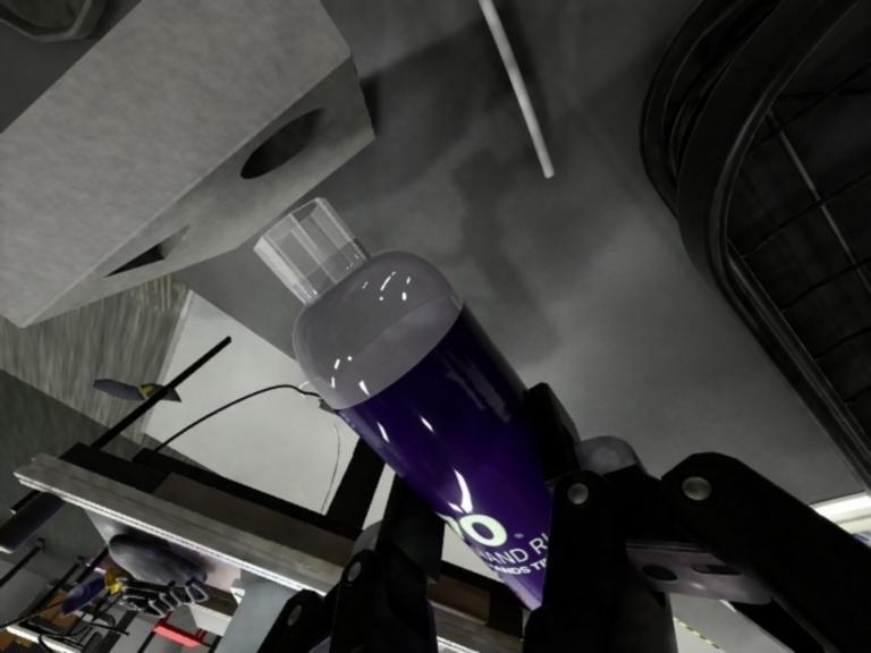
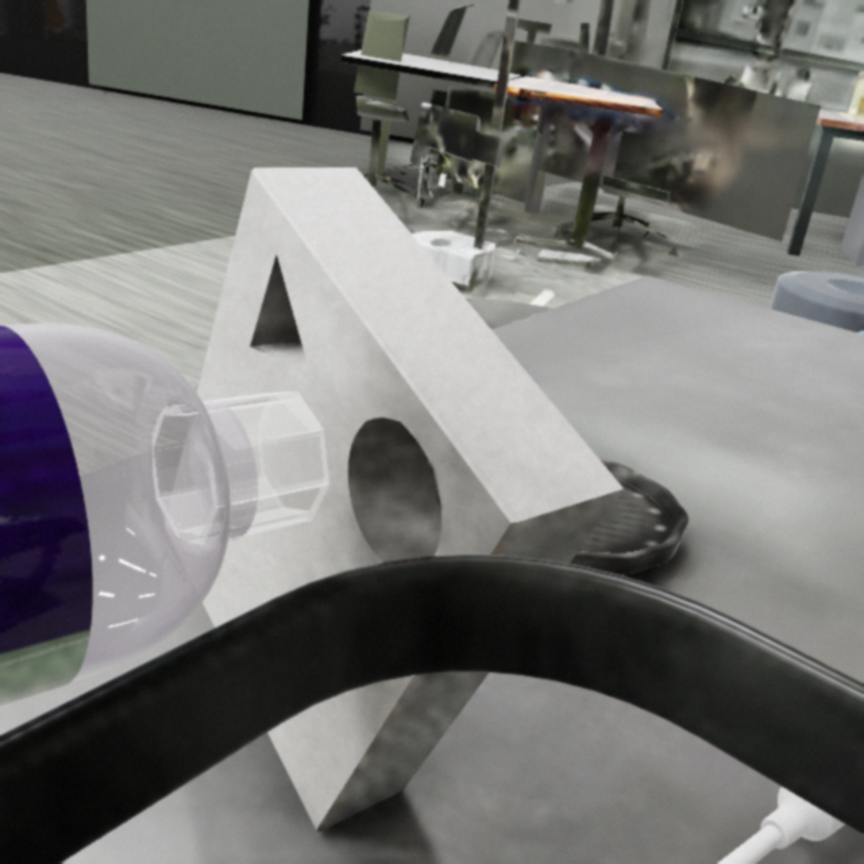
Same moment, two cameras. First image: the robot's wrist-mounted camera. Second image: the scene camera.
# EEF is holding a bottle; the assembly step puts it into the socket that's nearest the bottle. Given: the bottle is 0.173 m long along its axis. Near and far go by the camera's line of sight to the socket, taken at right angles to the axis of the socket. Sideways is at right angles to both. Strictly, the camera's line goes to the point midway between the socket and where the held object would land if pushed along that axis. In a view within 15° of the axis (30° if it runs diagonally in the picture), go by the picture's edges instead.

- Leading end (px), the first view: (290, 223)
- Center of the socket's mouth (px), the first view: (287, 145)
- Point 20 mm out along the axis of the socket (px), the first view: (343, 218)
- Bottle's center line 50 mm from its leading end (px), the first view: (411, 367)
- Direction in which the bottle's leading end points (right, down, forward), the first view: [-0.58, -0.75, -0.30]
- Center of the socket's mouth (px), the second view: (391, 495)
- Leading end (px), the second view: (291, 455)
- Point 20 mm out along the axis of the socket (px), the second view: (284, 523)
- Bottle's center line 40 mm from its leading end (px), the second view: (33, 501)
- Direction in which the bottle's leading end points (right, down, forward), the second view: [0.75, -0.14, 0.64]
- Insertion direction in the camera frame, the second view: [0.79, -0.17, 0.59]
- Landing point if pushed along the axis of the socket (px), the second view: (361, 440)
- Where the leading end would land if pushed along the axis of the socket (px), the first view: (249, 174)

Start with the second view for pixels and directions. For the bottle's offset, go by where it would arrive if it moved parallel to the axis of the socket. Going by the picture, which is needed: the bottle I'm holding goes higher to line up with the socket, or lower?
lower

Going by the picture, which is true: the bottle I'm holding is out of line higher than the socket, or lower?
higher

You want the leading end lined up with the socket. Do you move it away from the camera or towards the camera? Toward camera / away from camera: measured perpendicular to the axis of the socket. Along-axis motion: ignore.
Towards

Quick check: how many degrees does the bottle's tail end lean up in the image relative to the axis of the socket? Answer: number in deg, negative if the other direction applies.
1

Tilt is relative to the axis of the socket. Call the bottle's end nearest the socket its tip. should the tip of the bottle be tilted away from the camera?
no

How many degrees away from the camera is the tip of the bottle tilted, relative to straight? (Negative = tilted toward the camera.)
4°

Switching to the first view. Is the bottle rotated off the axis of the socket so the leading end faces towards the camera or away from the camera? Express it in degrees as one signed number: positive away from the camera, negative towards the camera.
4

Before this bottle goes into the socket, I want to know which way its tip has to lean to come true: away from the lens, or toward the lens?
Toward the lens
